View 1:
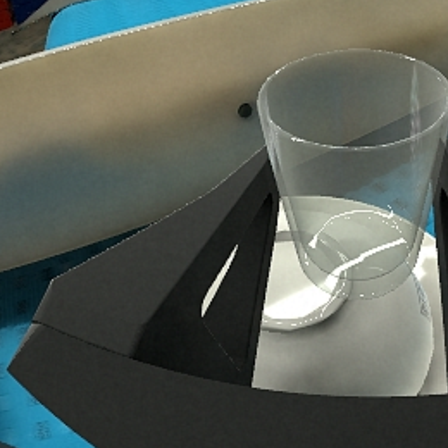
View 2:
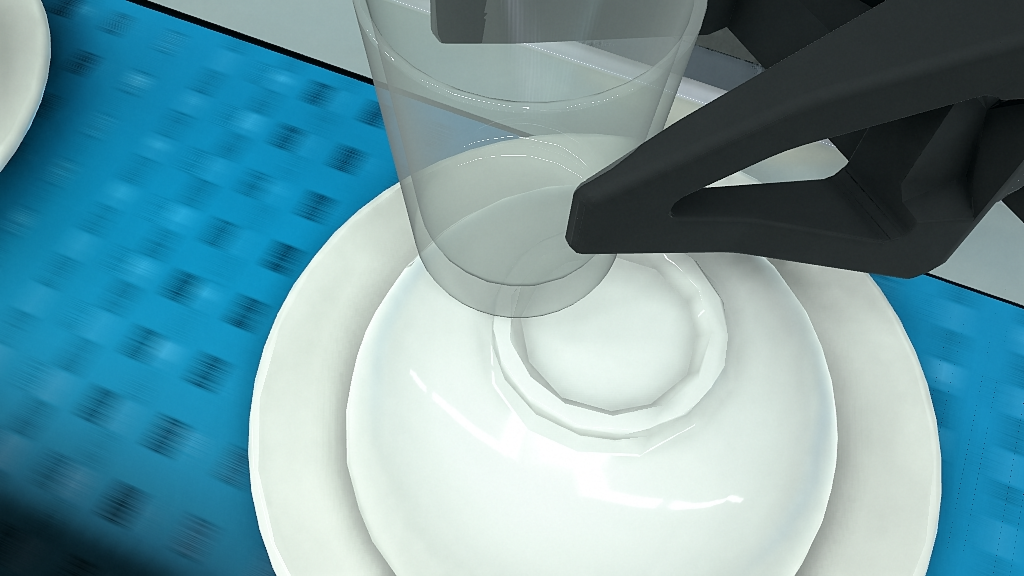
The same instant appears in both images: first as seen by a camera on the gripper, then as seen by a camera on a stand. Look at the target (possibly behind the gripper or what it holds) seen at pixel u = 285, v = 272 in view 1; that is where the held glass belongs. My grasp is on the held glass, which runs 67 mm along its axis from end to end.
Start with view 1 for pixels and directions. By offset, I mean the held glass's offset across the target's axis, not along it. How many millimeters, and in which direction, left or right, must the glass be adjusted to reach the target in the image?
25.3 mm, left
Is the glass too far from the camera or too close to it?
Too far from the camera, by 3.4 mm.
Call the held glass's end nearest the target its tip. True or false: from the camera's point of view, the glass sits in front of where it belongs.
False
